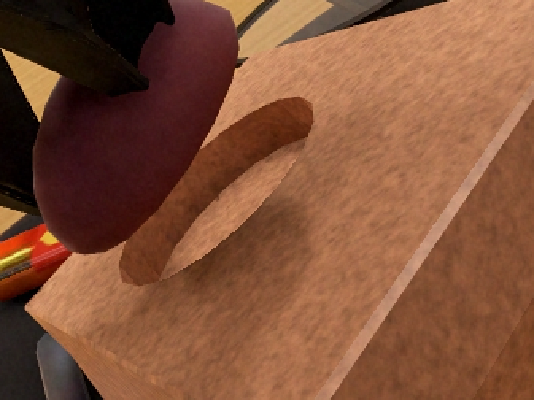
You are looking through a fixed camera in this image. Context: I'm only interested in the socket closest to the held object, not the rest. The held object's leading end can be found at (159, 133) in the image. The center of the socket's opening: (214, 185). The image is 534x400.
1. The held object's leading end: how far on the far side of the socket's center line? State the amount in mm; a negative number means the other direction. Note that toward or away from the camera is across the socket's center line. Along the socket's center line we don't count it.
-27
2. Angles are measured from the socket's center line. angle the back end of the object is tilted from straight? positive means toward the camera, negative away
+3.4°
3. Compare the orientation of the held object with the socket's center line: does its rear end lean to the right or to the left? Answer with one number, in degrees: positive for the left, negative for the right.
14.4
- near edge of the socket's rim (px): (246, 220)
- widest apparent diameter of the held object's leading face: 277 px
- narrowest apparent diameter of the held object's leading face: 79 px
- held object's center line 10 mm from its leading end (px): (101, 96)
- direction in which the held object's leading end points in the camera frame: [0.80, 0.54, 0.25]
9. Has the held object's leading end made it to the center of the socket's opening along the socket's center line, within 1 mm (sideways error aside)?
no
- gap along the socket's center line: 20 mm
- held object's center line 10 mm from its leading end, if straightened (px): (112, 81)
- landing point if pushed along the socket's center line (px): (251, 231)
